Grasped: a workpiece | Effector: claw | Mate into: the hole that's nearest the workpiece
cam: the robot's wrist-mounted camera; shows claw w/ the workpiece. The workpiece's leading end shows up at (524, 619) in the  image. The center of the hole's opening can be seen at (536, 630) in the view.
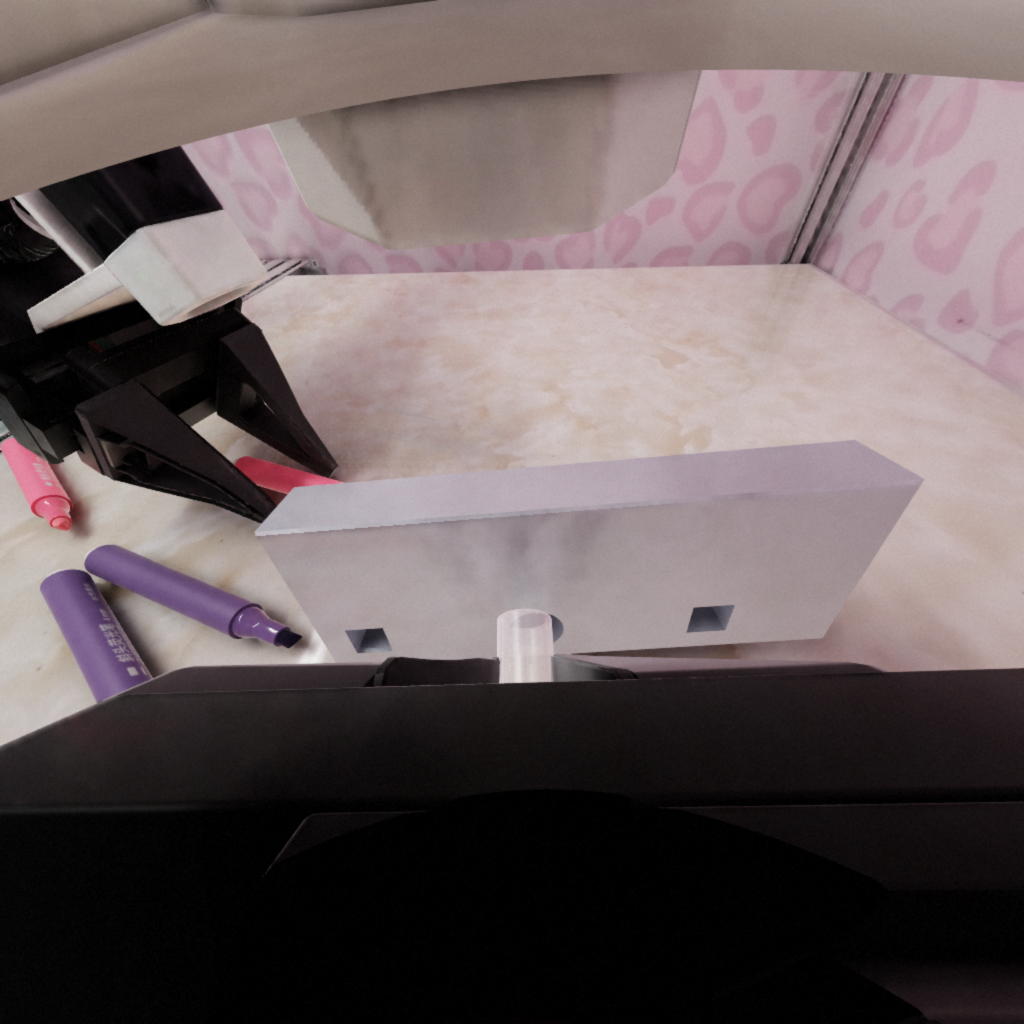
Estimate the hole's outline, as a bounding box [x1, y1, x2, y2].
[509, 612, 563, 646]
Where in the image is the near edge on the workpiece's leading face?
(523, 608)
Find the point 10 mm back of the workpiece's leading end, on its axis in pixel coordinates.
(525, 656)
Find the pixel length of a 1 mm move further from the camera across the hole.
2.0
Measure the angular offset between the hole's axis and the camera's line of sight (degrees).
53
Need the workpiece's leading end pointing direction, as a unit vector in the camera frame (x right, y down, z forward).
[-0.01, -0.78, 0.62]
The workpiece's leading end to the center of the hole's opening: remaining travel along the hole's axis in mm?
5.1 mm
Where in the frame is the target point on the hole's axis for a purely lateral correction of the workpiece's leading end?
(537, 644)
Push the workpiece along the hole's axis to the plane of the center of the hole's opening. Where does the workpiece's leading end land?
(523, 605)
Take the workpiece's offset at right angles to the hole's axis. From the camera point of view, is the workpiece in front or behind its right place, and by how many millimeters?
In front, 11.8 mm
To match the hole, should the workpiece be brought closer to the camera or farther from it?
Farther
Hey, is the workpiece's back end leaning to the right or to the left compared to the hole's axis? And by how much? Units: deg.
1 degree left
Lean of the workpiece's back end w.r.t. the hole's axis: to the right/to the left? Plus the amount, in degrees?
1 degree left
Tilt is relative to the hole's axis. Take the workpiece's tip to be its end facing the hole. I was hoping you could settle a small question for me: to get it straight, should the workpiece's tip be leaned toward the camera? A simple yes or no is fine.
No
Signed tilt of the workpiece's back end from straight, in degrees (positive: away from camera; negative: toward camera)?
+16°
